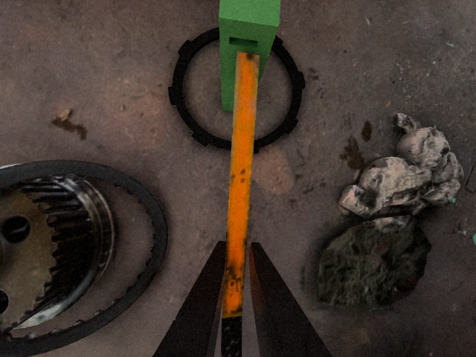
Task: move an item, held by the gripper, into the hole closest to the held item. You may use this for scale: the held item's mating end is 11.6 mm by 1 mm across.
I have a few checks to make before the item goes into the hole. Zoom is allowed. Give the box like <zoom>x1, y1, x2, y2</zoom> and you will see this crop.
<zoom>190, 0, 330, 140</zoom>
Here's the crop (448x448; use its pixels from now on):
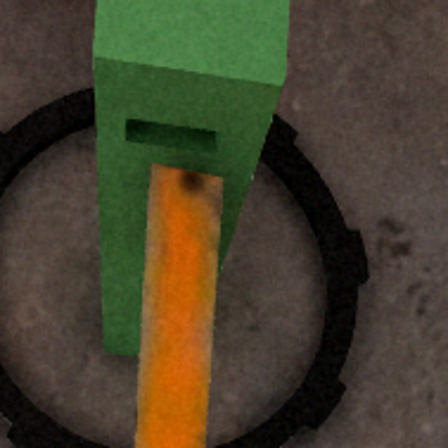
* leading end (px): [187, 171]
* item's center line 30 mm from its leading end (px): [176, 373]
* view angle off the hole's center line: 46 degrees
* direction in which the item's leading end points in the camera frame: [0.05, -1.00, -0.06]
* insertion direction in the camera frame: [0.07, -1.00, 0.05]
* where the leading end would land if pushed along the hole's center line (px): [188, 153]
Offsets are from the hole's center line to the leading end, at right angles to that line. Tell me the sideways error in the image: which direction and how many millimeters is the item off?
Right, 2.5 mm
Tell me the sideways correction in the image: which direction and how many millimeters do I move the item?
Left, 2.5 mm
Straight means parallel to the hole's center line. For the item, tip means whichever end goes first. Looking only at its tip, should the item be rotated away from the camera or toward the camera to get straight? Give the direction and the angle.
Away from the camera, 6°
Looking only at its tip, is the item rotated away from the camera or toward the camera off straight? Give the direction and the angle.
Toward the camera, 6°
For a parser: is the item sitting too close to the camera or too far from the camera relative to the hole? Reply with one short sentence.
It is too far from the camera.
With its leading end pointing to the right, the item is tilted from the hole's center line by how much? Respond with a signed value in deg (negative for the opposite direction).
-1
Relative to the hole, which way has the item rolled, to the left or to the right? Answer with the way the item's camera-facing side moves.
right
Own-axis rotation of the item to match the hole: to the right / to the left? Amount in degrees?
left, 7 degrees
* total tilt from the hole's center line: 6 degrees
